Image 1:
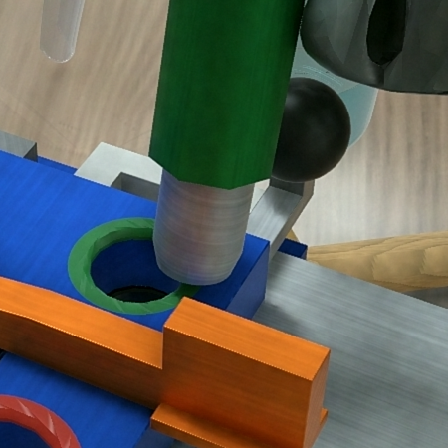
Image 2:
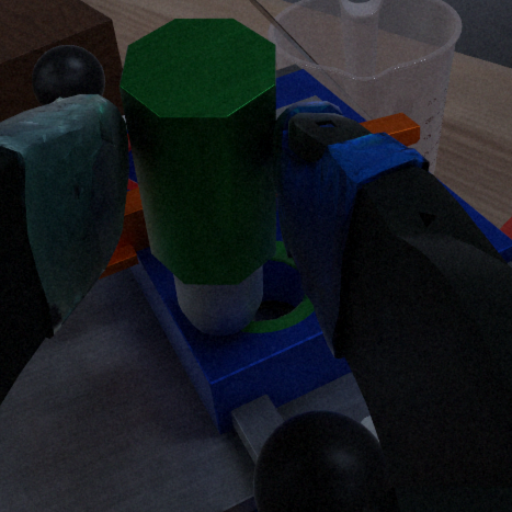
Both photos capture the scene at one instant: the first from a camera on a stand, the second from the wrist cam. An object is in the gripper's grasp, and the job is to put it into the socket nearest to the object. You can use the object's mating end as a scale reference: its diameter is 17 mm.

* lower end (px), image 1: (194, 264)
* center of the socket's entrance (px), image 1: (137, 264)
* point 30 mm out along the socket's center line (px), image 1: (137, 142)
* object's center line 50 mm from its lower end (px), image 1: (234, 21)
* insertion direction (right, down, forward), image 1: [0.03, 0.71, 0.70]
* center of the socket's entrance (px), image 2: (261, 283)
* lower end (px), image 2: (221, 305)
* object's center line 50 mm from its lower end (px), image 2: (205, 130)
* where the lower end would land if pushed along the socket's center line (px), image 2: (222, 312)
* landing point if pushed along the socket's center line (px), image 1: (193, 272)
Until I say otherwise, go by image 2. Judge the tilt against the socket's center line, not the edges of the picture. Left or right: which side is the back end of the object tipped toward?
Right
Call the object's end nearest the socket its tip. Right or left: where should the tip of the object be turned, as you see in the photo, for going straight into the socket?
right
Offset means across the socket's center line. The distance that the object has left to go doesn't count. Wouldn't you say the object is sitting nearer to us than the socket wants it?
Yes
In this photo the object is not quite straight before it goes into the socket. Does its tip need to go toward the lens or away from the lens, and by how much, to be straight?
Toward the lens, 11°
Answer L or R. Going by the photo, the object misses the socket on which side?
L
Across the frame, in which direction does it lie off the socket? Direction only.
left
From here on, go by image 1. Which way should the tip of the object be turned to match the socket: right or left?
Right
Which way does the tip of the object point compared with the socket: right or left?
Left
